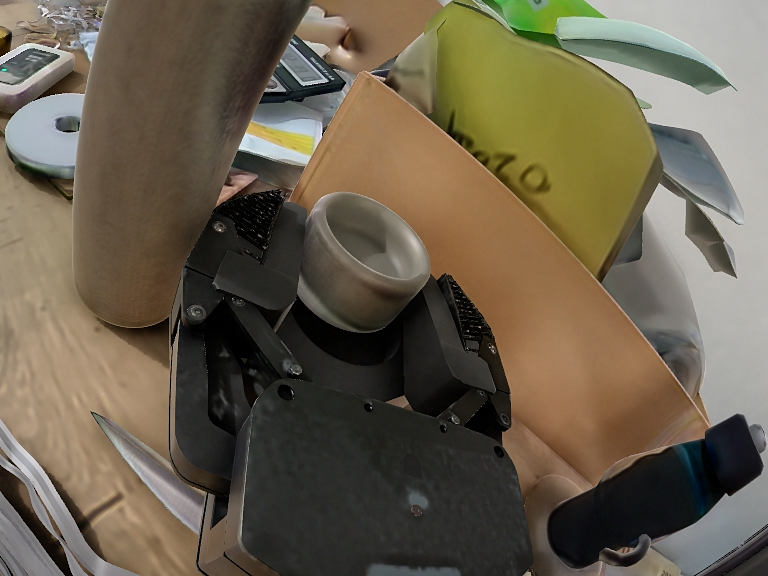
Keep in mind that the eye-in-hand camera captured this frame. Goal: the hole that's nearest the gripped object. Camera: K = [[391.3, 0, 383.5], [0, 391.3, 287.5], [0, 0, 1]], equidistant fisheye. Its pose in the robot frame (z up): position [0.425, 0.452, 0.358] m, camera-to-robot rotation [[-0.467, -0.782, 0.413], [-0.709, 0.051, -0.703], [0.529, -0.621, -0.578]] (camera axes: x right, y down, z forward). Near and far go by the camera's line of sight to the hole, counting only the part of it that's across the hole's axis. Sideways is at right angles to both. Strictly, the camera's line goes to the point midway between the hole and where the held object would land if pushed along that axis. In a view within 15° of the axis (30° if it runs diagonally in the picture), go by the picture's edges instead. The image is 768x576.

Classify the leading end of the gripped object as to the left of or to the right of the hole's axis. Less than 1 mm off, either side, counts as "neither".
left

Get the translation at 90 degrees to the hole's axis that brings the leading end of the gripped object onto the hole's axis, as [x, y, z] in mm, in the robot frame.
[-14.0, 3.1, 0.0]

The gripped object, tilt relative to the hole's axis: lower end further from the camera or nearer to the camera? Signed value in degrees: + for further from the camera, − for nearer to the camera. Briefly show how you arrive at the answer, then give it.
If it were straight, the gripped object would be seen about 51° from end-on
It's seen about 51° from end-on
Its top leans 51 - 51 = 0°
Final answer: 0

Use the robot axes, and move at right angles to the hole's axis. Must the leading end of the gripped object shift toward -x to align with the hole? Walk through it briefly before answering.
Move to the right ≈ 9.7 mm, along [-0.82, -0.58, 0.00]
Move further from the camera ≈ -10.5 mm, along [0.58, -0.82, 0.00]
x: 9.7 × -0.82 + -10.5 × 0.58 = -14.0 mm
Final answer: yes

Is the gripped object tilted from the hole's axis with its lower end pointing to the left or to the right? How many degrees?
0°

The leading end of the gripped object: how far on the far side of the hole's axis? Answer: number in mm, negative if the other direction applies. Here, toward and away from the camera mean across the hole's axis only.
+10.5

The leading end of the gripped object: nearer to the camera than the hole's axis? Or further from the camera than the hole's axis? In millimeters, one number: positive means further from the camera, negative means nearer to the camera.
+10.5

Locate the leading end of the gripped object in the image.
[341, 285]

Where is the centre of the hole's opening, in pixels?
[347, 308]

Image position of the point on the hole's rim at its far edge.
[369, 278]

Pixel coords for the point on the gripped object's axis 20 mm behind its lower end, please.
[360, 258]

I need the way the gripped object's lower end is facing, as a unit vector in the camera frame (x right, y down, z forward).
[-0.52, 0.63, 0.57]

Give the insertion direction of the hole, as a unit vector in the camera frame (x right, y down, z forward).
[-0.53, 0.62, 0.58]

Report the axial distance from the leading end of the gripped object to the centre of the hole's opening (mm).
0.8

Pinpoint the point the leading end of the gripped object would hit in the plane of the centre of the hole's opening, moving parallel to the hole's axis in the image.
[340, 286]

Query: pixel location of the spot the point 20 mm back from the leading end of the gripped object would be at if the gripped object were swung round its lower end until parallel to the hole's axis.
[360, 258]
